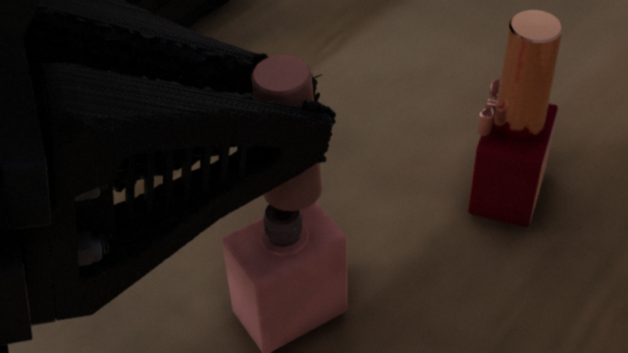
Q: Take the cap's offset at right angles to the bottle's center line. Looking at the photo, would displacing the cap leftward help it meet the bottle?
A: Yes

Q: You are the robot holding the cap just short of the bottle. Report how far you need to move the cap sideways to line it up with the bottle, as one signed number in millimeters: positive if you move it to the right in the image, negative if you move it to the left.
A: -3.4 mm

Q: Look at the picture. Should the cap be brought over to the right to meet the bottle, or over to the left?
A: left

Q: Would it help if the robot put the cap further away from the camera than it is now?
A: No

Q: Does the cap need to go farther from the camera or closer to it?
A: Closer to the camera, by 3.4 mm.

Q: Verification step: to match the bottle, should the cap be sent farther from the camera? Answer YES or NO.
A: NO
